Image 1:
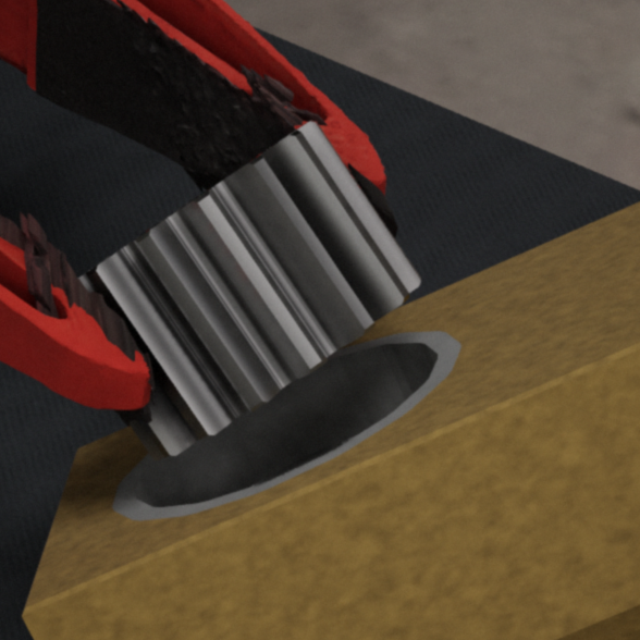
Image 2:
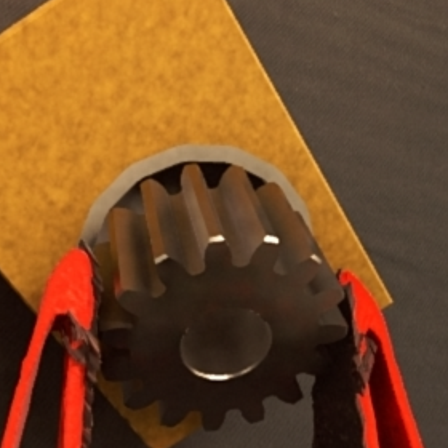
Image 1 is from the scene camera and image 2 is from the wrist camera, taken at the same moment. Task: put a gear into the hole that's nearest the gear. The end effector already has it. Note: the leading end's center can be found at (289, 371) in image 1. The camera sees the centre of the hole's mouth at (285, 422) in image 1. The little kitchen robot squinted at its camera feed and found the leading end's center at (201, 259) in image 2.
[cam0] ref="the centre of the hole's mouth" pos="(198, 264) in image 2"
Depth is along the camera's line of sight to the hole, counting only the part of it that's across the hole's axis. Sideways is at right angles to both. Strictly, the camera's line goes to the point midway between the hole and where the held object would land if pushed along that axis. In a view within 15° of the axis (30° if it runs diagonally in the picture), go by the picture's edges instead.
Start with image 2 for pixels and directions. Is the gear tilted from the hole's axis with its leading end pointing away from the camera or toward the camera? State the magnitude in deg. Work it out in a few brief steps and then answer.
Leading end at (201, 259)
20 mm back along its center line: (220, 323)
If it were straight, that would be at (224, 301)
The difference has a component of 18.6 px away from the camera
At about 5.11 px/mm, that's 18.6 / 5.11 = 3.6 mm
Its tail end leans asin(3.6 / 20) = 10° that way, so its leading end points toward the camera
=> Toward, 10°
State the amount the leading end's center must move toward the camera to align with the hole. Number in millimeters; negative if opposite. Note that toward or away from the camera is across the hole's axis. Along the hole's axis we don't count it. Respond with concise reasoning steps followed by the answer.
Image 2: leading end at (201, 259), hole at (198, 264)
Image 1: leading end at (289, 371), hole at (285, 422)
Let g be the gap along the axis, d the offset away from image 2's camera, and s the offset to the right in image 2
s ≈ 1.0 mm
In image 2 it looks -0.7 mm out along the axis: 0.42 g + 0.91 d - 0.01 s = -0.7
In image 1 it looks 5.8 mm out along the axis: 0.97 g + 0.07 d - 0.25 s = 5.8
Solving: g = 6.5 mm, d = -3.8 mm
=> -3.8
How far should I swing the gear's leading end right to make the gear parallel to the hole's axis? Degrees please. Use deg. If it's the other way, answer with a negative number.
-7
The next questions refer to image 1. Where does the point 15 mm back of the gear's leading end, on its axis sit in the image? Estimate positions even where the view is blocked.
(224, 276)
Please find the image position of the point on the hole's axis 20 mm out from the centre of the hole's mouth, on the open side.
(221, 289)
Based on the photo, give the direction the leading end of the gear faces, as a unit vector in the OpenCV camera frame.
[0.56, 0.82, 0.11]
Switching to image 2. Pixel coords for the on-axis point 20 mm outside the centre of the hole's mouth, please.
(219, 305)
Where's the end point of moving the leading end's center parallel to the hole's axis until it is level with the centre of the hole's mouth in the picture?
(195, 247)
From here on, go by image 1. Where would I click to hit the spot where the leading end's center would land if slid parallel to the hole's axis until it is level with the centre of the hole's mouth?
(309, 414)
